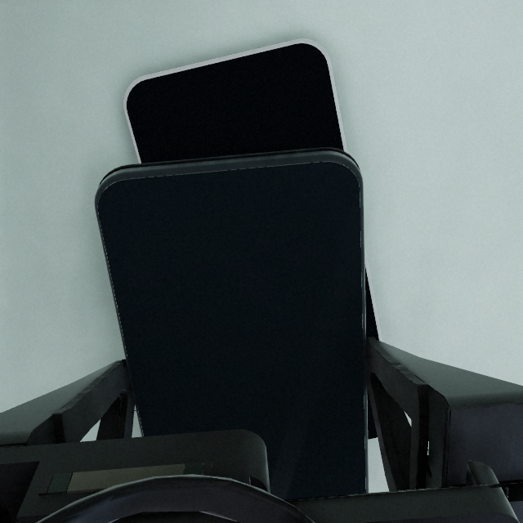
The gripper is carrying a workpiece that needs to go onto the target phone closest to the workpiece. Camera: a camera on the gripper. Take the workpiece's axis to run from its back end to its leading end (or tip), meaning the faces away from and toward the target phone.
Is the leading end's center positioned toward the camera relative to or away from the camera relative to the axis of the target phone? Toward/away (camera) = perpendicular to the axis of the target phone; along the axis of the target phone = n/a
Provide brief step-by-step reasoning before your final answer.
Leading end at (249, 369), target phone at (270, 274)
Gap along the axis ≈ 14.1 mm
Pushed straight on, it lands at (249, 352)
Its miss has a component of 77.0 px away from the camera
Scale that way ≈ 2.56 px/mm
Offset = 77.0 / 2.56 = 30.1 mm
Answer: away
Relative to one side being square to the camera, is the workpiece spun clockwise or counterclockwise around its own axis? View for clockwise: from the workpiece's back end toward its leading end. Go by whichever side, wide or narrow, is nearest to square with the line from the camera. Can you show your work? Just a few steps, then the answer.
Across its leading end, its midline runs from (134, 379) to (364, 359)
Square to the camera, that would run from (133, 371) to (363, 367)
So it's rolled about 5° counterclockwise
Answer: counterclockwise
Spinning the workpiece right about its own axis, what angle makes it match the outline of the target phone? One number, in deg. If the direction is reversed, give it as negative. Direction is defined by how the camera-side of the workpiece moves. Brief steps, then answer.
Across its leading end, its midline runs from (134, 379) to (364, 359)
Matched to the target phone, that would run from (138, 391) to (362, 346)
So it's rolled about 8° right
Answer: -8
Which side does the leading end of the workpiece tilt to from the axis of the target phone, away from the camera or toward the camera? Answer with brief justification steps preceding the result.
If it were straight, the workpiece would be seen about 26° from end-on
It's seen about 34° from end-on
Its back end leans 34 - 26 = 8° away from the camera, so its leading end points toward the camera
Answer: toward
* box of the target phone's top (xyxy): [118, 35, 397, 469]
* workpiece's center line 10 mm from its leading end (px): (249, 386)
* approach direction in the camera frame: [-0.01, -0.28, 0.96]
